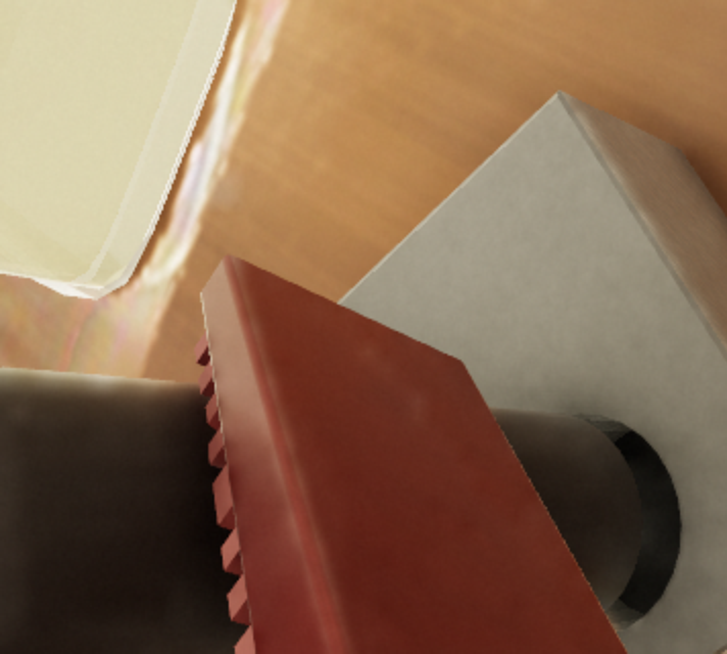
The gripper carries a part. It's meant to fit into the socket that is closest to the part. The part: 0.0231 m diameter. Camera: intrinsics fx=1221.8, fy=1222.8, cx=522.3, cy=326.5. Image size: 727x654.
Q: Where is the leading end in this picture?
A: [554, 519]
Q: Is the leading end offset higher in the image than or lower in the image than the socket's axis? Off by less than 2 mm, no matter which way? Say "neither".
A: neither
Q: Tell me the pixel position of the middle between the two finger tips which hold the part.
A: [235, 489]
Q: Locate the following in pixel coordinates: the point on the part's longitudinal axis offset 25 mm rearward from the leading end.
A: [408, 527]
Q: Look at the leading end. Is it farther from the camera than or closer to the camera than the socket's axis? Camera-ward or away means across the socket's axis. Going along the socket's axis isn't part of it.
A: farther
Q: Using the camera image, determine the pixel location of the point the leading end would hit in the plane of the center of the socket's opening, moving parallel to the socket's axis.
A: [565, 519]
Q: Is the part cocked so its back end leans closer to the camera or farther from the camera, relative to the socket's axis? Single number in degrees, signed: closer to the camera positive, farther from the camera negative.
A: 1
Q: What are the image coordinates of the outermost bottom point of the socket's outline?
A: [588, 637]
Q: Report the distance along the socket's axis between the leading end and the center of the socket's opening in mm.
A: 2 mm
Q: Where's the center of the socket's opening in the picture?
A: [582, 524]
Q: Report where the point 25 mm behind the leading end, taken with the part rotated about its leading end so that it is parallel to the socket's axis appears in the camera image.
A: [405, 526]
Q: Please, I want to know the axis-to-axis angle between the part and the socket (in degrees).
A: 1
